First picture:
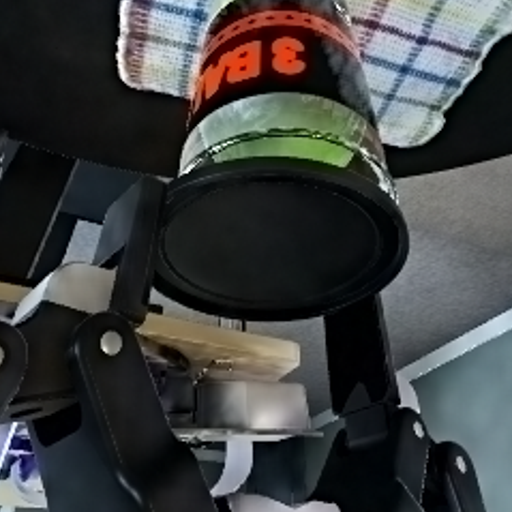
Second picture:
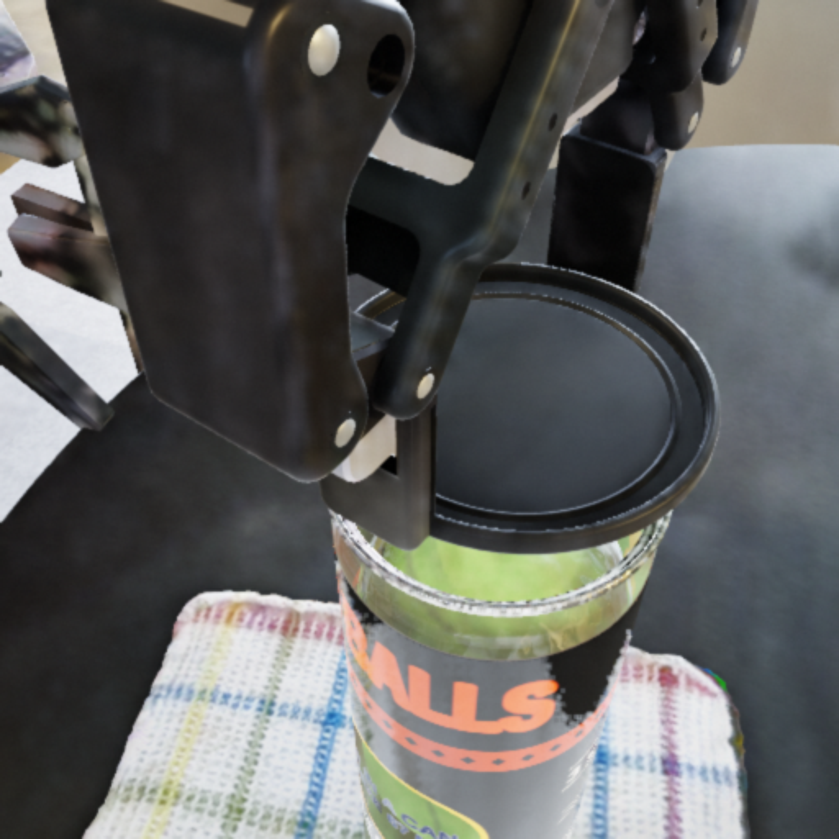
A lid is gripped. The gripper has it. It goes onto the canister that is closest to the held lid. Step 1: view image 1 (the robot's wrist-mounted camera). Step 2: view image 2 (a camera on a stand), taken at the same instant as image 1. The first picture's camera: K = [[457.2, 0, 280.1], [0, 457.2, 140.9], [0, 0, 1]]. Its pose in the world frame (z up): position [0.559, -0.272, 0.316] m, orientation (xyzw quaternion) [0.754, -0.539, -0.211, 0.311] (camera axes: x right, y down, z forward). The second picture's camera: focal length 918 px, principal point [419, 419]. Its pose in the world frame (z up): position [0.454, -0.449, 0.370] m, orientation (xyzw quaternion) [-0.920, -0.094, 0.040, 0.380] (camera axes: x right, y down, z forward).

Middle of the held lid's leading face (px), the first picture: [270, 246]
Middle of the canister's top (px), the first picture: [284, 215]
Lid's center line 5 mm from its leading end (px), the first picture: [270, 261]
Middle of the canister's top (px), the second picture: [497, 460]
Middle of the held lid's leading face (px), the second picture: [513, 397]
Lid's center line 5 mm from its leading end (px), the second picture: [515, 380]
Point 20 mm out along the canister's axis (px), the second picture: [503, 393]
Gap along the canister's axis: 14.1 mm
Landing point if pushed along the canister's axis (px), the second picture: [509, 444]
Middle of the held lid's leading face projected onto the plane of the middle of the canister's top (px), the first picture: [270, 209]

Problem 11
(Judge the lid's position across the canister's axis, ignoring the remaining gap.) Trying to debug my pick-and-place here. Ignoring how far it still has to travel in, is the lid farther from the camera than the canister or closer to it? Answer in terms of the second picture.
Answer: Farther

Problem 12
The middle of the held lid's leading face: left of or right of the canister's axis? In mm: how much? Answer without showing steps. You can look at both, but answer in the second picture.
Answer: Right, 2.2 mm
